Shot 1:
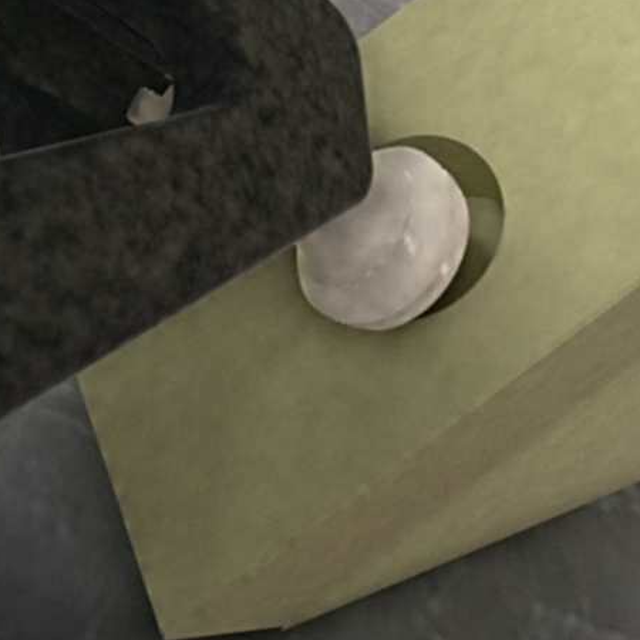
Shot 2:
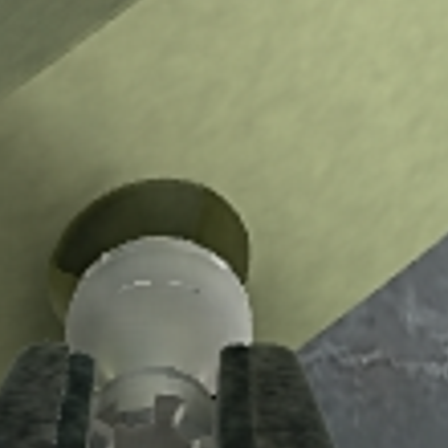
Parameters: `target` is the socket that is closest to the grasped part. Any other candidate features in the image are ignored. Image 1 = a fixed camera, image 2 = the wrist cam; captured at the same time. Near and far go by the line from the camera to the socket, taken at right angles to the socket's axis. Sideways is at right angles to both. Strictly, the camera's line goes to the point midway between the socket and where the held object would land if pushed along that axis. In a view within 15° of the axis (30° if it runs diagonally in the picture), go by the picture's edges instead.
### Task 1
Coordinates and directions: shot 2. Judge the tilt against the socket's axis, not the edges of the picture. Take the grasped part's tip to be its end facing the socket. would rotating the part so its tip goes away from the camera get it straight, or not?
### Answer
no
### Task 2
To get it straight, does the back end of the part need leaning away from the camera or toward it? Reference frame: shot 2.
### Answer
Away from the camera
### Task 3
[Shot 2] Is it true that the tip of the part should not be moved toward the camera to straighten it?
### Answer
No
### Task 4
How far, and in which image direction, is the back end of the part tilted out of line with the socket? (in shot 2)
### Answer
12° to the left
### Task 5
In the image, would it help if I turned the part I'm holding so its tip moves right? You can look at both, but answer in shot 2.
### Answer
No
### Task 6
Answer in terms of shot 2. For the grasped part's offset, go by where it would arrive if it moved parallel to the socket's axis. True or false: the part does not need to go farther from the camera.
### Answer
True
